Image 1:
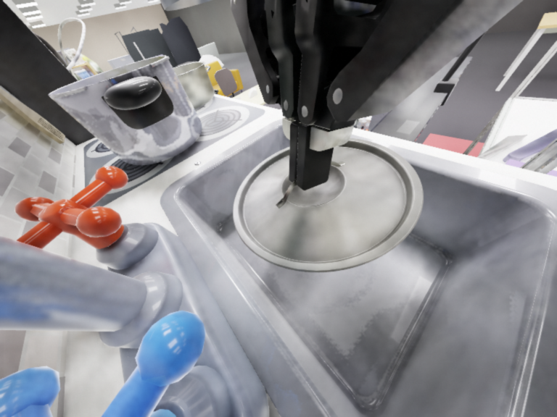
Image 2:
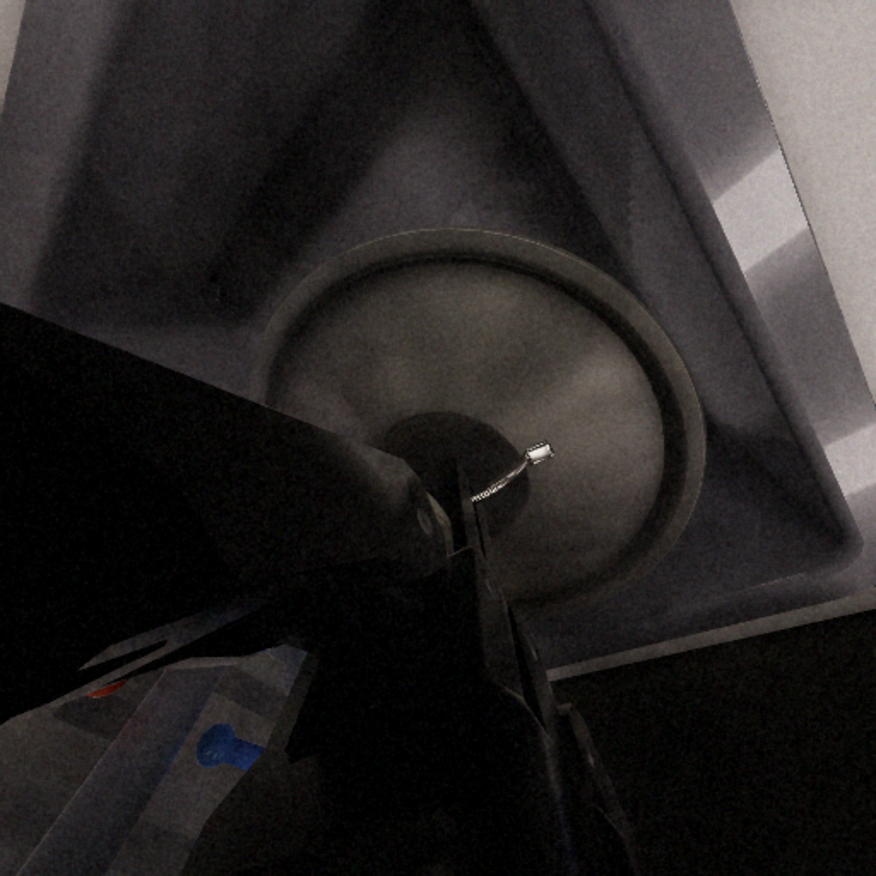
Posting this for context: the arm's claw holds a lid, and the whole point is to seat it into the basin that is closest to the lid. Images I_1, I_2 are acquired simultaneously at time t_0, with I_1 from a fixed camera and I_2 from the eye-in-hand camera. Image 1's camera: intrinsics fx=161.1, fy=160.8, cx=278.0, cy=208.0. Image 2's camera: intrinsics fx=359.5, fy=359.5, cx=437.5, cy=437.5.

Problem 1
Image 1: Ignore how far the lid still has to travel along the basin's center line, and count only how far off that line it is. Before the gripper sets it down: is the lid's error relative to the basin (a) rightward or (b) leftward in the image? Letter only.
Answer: a
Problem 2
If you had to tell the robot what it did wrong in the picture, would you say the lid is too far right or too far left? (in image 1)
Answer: I'd say it's too far right.
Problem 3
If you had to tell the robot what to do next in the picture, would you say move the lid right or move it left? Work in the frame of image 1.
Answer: I'd say move it left.
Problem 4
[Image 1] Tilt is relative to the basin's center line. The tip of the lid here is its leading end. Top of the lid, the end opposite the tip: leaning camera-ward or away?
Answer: Away
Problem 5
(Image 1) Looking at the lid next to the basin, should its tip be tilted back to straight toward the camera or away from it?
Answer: Its tip should be tilted back away from the camera.
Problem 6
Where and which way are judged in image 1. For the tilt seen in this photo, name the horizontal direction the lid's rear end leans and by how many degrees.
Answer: Left, 6°
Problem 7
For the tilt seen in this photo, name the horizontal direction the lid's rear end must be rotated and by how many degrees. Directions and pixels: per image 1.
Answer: Right, 6°
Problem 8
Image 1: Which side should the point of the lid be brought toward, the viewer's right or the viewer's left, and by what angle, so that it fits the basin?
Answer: The viewer's left, 6°
